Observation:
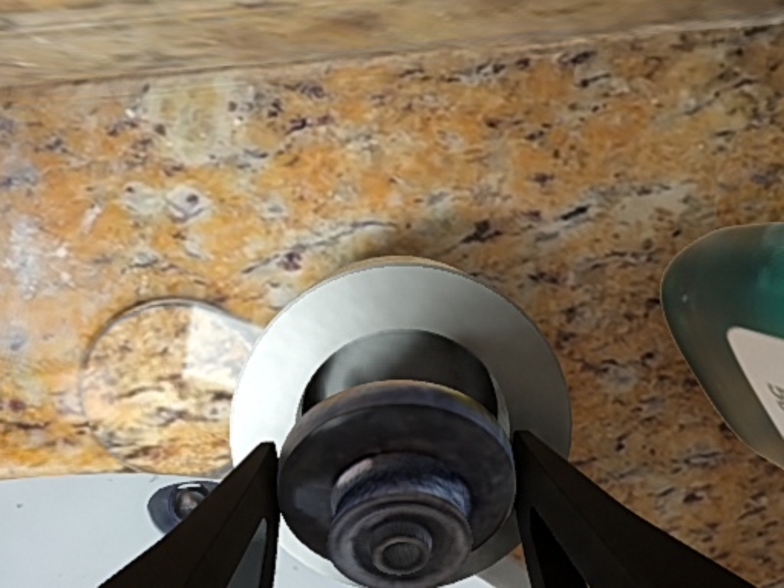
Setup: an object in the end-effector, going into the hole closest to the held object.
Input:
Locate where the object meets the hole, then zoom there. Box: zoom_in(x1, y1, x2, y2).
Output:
zoom_in(240, 148, 680, 588)
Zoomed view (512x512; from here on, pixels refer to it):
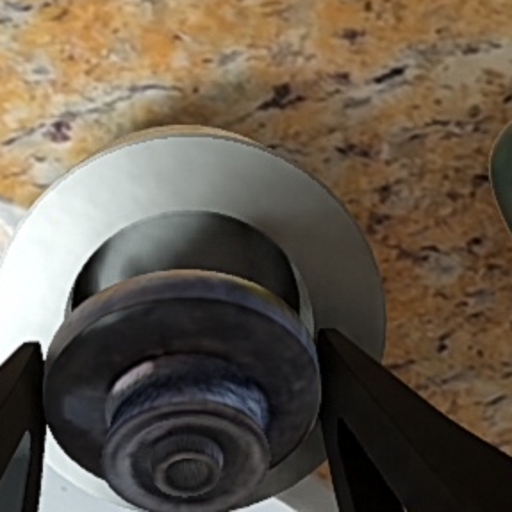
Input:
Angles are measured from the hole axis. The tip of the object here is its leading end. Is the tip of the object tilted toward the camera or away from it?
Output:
toward
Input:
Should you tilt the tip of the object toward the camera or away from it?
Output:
away
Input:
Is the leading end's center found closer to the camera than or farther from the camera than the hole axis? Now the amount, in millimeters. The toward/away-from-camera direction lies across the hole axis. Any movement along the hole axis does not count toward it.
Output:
3.9 mm farther
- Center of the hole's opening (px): [188, 333]
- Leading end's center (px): [181, 379]
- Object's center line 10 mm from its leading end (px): [183, 425]
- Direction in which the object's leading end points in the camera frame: [-0.03, -0.46, 0.89]
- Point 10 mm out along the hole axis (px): [191, 354]
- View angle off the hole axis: 22°
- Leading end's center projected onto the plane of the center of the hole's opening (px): [179, 353]
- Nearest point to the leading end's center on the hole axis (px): [191, 358]
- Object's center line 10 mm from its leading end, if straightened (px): [183, 407]
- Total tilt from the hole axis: 21°
